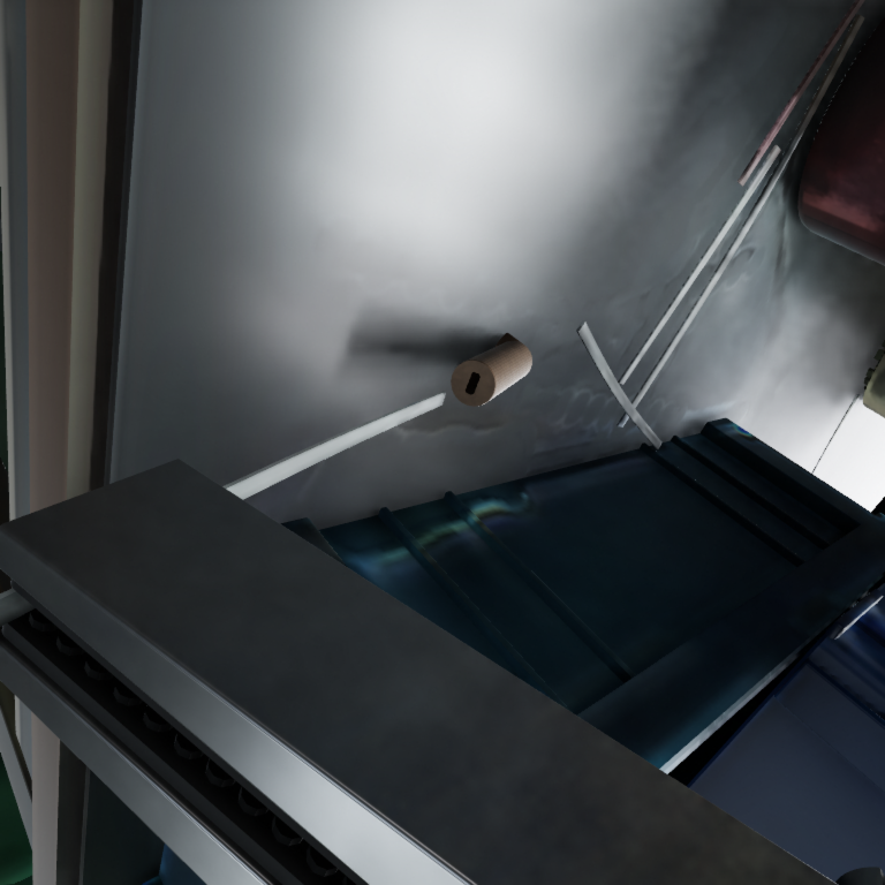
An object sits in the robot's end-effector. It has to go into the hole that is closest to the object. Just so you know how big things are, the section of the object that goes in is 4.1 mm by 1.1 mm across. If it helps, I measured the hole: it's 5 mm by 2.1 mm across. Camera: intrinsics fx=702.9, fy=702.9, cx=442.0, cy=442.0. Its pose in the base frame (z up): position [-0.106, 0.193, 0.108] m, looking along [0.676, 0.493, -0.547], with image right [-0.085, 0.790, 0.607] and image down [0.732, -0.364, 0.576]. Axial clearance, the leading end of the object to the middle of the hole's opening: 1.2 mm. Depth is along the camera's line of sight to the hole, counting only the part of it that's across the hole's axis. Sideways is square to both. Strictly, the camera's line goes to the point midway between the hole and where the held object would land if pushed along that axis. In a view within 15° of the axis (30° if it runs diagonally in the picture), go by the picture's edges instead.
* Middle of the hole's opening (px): [472, 383]
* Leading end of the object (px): [442, 398]
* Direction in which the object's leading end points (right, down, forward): [0.40, -0.25, 0.88]
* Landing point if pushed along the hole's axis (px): [443, 397]
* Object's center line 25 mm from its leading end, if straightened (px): [396, 423]
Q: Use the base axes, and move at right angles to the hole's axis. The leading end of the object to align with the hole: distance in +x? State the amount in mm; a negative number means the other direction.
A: -4.6
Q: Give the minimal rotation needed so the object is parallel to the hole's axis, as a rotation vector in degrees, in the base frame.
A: [-3, 0, -2]
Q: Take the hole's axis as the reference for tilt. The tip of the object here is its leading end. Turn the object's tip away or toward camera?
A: away
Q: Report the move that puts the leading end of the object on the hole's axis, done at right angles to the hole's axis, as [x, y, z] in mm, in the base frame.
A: [-4.6, 4.4, 3.9]
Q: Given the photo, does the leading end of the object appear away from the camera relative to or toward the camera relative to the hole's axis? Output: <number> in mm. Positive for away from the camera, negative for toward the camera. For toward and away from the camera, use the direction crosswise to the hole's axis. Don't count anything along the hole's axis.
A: 7.5
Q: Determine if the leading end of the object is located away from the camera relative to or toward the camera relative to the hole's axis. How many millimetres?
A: 7.5 mm away
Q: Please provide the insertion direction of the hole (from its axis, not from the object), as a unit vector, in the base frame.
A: [0.40, 0.80, -0.43]
